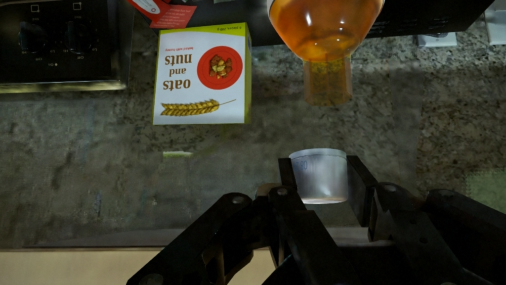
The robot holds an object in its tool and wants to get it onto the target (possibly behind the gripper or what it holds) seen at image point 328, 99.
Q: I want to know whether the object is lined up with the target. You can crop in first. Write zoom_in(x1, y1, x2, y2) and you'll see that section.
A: zoom_in(250, 40, 440, 230)
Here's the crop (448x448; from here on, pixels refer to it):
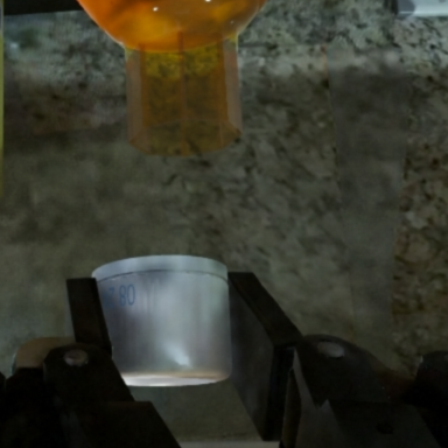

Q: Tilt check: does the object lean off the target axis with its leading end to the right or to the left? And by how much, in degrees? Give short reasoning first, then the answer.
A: Leading end at x=158, y=273
20 mm back along its center line: x=162, y=359
If it were straight, that would be at x=163, y=360
The difference has a component of 0.6 px to the left
At about 4.54 px/mm, that's 0.6 / 4.54 = 0.1 mm
Its tail end leans asin(0.1 / 20) = 0° that way
Final answer: 0 degrees

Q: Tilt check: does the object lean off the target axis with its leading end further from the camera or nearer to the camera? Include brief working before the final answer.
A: If it were straight, the object would be seen about 80° from end-on
It's seen about 75° from end-on
Its tail end leans 80 - 75 = 5° nearer to the camera, so its leading end points further from the camera
Final answer: Further

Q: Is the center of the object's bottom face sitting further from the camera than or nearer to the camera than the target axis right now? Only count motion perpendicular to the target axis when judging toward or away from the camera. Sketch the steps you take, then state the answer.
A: Leading end at x=158, y=273, target at x=184, y=139
Gap along the axis ≈ 30.1 mm
Pushed straight on, it lands at x=150, y=150
Its miss has a component of 8.3 px further from the camera
Scale that way ≈ 1.45 px/mm
Offset = 8.3 / 1.45 = 5.7 mm
Final answer: Further

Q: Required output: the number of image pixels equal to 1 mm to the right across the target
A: 4.5
